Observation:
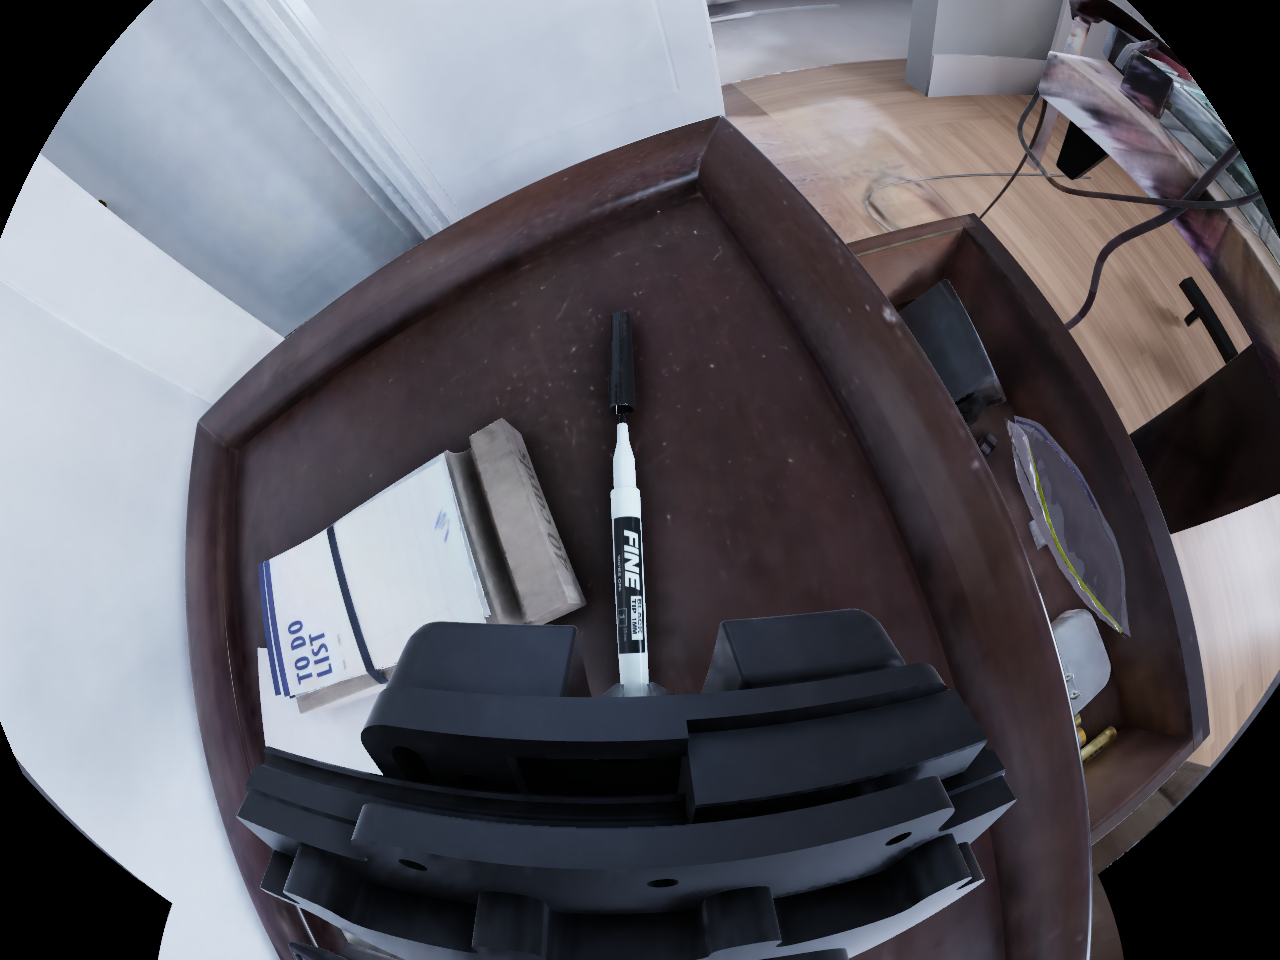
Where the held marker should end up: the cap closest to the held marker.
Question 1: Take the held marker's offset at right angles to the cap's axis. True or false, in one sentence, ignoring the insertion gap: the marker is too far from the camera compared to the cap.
True, it is too far from the camera.
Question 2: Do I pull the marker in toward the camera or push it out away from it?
Pull it in toward the camera, 1.9 mm.
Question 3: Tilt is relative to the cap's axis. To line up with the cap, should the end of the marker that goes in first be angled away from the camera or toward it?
toward
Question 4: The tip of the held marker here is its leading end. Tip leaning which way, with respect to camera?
Away from the camera.
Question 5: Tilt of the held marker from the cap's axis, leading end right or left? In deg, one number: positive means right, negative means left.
-1
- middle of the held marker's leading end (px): x=621, y=413
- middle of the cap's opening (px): x=621, y=410
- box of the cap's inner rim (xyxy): [610, 405, 632, 414]
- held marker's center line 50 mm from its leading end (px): x=627, y=534
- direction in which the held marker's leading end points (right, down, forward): [-0.05, -0.93, 0.35]
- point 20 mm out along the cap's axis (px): x=622, y=457
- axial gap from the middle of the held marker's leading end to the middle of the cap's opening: 0.6 mm
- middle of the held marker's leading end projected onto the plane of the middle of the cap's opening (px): x=621, y=412
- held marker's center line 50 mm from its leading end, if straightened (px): x=624, y=536
